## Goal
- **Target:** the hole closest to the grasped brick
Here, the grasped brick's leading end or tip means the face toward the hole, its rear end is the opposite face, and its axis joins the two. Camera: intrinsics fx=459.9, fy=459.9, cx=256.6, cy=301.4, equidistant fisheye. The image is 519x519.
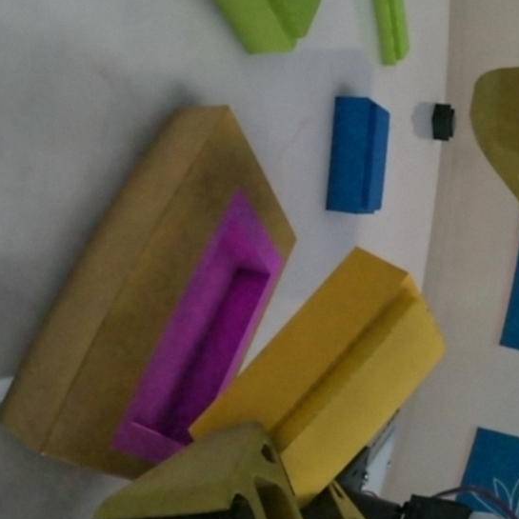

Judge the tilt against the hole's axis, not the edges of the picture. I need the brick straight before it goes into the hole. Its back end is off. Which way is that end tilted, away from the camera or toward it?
Toward the camera.
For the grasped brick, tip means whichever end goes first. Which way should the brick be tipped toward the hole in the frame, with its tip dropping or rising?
dropping
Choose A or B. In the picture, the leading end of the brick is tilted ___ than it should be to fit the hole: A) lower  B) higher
B
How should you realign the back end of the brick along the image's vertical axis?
Tilt it up
